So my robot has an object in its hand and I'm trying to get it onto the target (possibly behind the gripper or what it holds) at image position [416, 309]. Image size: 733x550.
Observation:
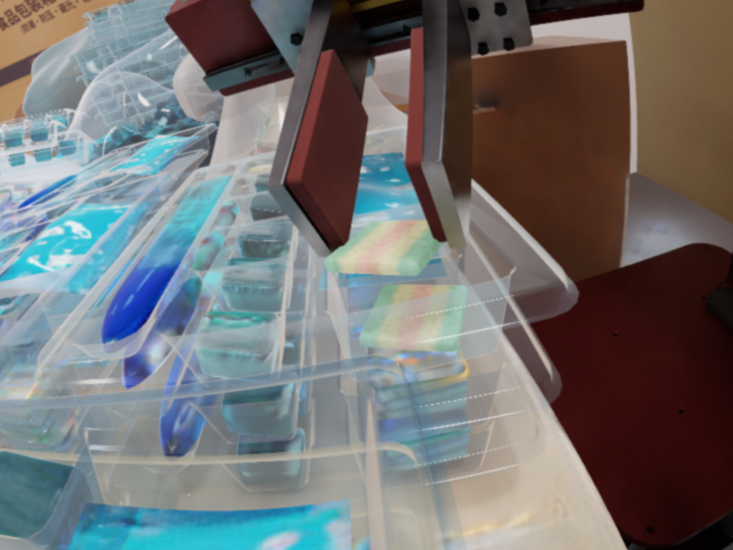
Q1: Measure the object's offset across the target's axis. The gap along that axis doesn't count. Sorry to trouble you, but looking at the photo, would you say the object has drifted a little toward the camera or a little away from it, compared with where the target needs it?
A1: away
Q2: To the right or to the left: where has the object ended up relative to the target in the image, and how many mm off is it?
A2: To the left, 4 mm
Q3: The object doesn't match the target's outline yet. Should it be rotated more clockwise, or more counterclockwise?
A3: It should be rotated more counterclockwise.
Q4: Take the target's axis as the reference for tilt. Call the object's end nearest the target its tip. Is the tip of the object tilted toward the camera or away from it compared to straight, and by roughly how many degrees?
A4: Toward the camera, 5°
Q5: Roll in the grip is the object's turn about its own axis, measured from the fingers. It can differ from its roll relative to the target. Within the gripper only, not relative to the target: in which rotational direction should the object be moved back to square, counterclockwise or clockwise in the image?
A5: Counterclockwise
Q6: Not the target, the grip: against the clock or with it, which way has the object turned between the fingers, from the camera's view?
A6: with
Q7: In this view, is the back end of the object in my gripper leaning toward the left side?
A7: Yes
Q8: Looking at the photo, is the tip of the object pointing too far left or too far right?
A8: It's pointing too far right.
